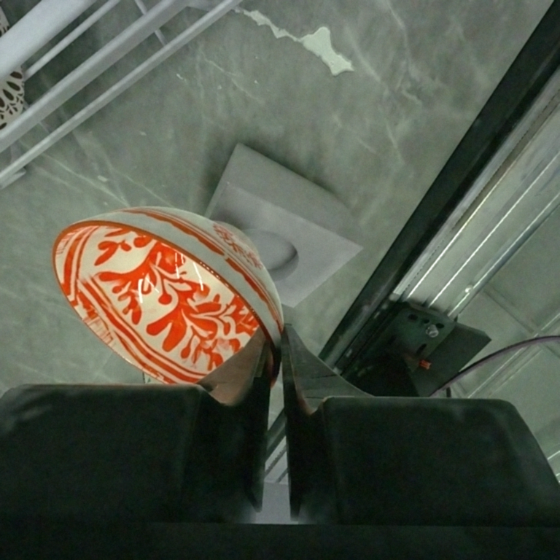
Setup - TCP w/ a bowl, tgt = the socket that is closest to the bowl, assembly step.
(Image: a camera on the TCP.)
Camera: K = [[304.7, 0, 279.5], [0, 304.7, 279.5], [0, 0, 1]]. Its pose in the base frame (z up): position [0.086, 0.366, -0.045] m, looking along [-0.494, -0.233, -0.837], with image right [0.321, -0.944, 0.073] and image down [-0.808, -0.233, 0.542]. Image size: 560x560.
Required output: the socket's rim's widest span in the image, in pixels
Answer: 82 px

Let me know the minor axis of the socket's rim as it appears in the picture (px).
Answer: 53 px

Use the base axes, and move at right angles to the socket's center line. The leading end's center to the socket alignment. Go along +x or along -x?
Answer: -x

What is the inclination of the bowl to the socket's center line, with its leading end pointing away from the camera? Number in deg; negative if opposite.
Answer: 8

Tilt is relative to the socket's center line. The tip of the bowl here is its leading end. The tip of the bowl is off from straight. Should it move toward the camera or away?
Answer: toward

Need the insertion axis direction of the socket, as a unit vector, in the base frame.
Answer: [0.36, 0.00, -0.93]

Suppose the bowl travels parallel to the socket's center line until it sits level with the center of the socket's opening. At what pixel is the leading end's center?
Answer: (227, 244)

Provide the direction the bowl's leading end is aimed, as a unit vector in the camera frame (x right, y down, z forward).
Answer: [0.34, -0.62, 0.71]

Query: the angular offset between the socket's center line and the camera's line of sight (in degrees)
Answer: 49°

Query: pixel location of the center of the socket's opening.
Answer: (258, 258)

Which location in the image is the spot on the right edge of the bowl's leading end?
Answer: (261, 269)

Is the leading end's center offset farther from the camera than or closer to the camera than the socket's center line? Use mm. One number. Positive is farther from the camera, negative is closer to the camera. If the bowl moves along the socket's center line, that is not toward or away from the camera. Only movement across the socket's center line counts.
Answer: -8.7

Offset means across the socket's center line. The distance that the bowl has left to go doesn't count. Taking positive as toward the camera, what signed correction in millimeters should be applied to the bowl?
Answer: -8.7 mm

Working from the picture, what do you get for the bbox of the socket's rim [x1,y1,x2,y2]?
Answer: [217, 229, 298, 282]

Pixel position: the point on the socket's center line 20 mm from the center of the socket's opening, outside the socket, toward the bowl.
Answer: (255, 283)

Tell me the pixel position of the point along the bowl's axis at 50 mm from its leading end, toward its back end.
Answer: (179, 311)

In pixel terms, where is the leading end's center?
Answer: (225, 254)

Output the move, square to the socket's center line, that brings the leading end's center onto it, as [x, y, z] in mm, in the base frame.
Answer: [-5.6, -21.6, -2.2]

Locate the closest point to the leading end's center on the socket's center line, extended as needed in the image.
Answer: (257, 268)

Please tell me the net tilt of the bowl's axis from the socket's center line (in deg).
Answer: 20°
